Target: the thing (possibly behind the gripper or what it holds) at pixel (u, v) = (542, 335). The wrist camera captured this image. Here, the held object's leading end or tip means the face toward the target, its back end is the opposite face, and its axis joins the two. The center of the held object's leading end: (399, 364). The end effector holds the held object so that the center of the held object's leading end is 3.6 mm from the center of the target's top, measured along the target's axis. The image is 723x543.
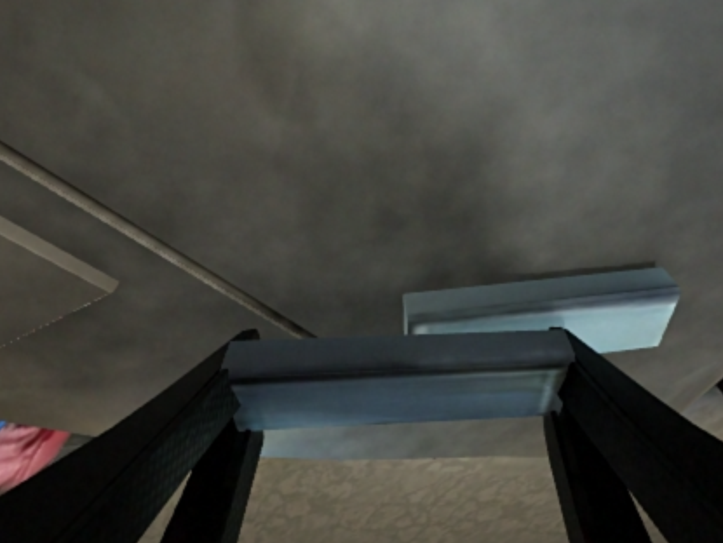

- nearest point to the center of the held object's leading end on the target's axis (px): (549, 351)
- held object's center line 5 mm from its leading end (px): (400, 389)
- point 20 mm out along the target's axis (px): (587, 434)
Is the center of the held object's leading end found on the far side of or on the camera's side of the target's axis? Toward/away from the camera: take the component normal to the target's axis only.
camera's side
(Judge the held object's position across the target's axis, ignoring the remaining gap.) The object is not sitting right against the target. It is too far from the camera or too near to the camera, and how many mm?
Too near to the camera, by 9 mm.
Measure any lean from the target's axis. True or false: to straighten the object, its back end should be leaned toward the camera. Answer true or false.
false
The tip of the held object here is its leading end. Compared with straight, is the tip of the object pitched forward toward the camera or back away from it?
The tip is pitched back away from the camera.
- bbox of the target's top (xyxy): [406, 288, 683, 381]
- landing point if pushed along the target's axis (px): (397, 348)
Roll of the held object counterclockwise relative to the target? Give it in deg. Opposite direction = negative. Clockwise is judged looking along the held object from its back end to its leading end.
-1
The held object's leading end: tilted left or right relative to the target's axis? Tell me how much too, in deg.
4° right
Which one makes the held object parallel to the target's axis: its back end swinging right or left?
right
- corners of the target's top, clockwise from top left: (406, 320), (683, 288), (657, 348), (407, 381)
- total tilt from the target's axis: 4°
